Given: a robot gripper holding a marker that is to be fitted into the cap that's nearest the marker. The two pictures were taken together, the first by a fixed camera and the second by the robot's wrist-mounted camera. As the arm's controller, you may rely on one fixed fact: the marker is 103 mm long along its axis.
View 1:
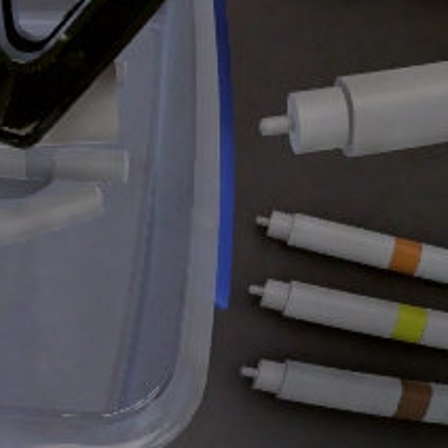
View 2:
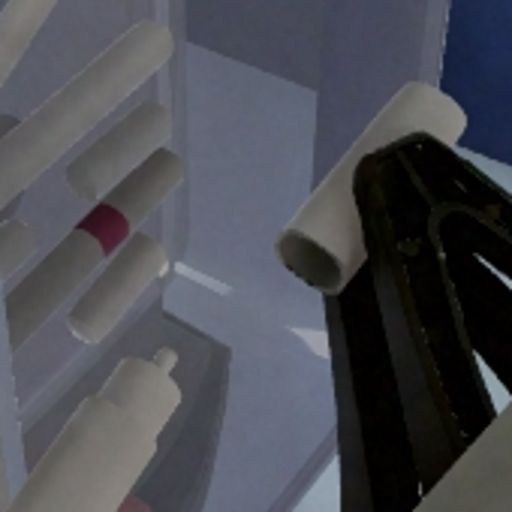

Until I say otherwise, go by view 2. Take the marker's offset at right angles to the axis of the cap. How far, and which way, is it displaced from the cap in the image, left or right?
7.6 mm left
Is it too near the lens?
No
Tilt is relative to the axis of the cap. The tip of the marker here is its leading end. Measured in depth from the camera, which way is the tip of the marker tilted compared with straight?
Away from the camera
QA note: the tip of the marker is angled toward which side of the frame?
Left
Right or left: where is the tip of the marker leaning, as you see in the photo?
left
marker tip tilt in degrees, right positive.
-4
